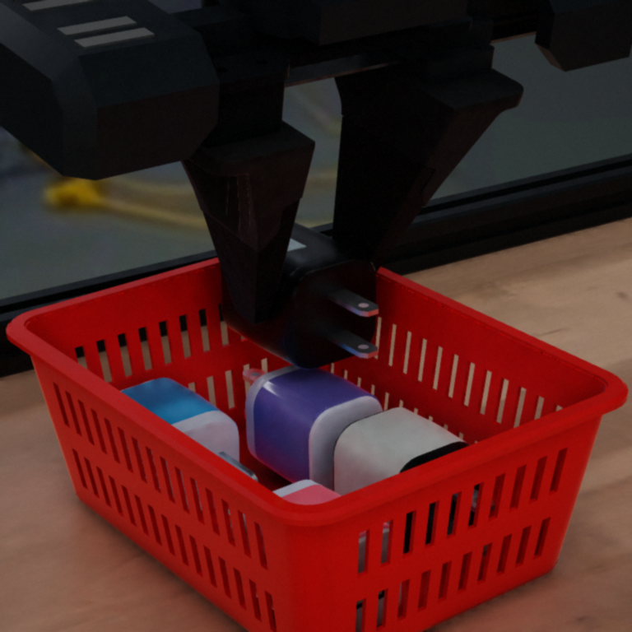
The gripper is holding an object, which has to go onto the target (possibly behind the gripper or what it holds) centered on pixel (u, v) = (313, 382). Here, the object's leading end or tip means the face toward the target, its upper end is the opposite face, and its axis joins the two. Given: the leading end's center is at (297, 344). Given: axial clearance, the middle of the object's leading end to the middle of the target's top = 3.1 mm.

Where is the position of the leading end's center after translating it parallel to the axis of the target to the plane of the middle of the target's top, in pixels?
(298, 353)
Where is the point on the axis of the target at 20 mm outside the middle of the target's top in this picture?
(311, 318)
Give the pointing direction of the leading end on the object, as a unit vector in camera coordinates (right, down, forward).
[0.00, 0.91, 0.41]
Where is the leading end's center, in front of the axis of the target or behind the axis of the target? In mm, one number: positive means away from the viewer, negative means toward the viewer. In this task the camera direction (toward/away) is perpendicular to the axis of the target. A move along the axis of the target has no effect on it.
20
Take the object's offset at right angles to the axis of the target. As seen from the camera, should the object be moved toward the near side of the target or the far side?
near
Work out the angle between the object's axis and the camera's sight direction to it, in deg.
65
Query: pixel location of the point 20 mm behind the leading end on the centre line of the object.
(297, 281)
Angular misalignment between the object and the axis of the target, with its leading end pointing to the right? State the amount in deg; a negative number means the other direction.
-1
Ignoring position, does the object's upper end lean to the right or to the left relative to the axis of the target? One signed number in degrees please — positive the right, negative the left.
1
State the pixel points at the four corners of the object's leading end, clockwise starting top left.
(229, 333), (293, 313), (368, 354), (302, 376)
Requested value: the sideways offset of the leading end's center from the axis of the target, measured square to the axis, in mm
21
